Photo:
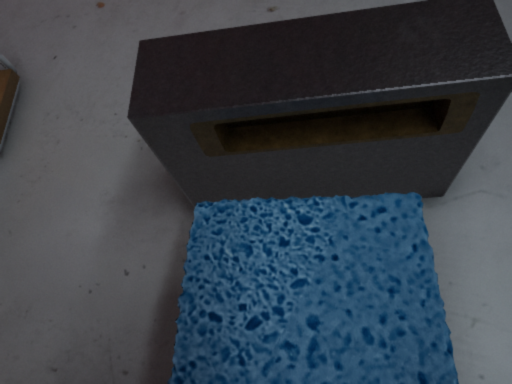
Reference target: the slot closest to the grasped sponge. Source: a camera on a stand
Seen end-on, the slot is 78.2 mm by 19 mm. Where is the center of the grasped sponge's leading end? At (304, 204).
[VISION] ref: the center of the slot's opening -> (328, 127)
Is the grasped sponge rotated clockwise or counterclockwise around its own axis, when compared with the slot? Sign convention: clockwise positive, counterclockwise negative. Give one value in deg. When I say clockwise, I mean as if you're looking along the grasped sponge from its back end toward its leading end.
0.9

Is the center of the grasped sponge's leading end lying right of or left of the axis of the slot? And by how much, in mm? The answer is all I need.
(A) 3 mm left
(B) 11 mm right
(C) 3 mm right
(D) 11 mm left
D

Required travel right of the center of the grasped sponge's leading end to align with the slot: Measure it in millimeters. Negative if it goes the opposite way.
11

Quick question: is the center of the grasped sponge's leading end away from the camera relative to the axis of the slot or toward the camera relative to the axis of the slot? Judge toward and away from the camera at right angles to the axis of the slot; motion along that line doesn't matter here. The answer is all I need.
away

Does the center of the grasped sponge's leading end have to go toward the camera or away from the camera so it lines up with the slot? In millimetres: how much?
toward, 12 mm

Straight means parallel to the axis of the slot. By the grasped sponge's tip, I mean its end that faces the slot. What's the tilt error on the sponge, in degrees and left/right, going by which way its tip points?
1.9° right

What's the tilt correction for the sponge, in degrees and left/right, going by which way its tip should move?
1.9° left

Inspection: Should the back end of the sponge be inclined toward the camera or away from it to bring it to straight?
The back end should be inclined 5.3° away from the camera.

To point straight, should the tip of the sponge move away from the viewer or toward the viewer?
toward

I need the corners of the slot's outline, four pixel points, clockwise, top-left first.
(212, 123), (454, 97), (438, 132), (224, 152)

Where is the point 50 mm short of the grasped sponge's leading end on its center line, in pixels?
(309, 356)

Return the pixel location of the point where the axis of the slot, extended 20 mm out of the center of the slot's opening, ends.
(334, 178)

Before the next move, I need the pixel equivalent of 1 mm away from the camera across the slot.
1.7

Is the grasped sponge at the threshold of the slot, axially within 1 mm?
no

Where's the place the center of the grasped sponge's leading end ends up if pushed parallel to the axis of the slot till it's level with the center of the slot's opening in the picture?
(300, 149)
